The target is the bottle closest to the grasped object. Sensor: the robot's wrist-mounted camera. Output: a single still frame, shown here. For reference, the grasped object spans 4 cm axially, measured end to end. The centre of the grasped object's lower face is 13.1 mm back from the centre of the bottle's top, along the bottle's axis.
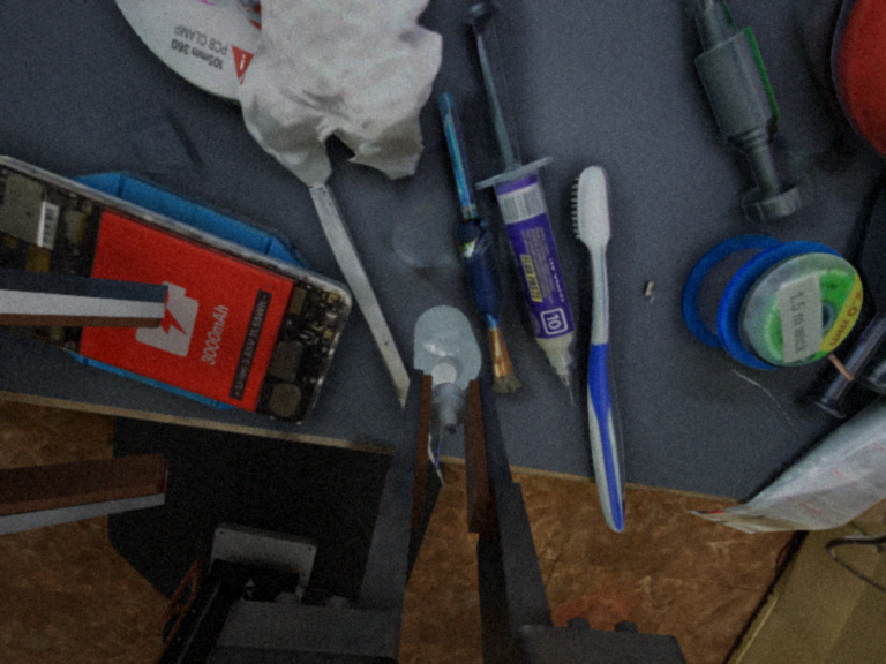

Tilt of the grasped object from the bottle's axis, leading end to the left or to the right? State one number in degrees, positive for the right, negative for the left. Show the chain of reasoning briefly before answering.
Leading end at (446, 399)
30 mm back along its center line: (450, 448)
If it were straight, that would be at (452, 449)
The difference has a component of 1.3 px to the left
At about 3.56 px/mm, that's 1.3 / 3.56 = 0.4 mm
Its back end leans asin(0.4 / 30) = 1° that way, so its leading end points to the right
Answer: 1
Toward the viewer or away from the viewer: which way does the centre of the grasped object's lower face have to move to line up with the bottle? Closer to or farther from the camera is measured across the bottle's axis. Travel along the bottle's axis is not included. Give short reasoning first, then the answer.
Leading end at (446, 399), bottle at (443, 375)
Gap along the axis ≈ 13.1 mm
Pushed straight on, it lands at (444, 382)
Its miss has a component of 7.9 px away from the viewer
Scale that way ≈ 2.42 px/mm
Offset = 7.9 / 2.42 = 3.3 mm
Answer: Toward
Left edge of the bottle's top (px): (430, 376)
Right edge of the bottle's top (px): (456, 373)
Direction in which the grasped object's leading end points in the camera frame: [-0.03, -0.31, 0.95]
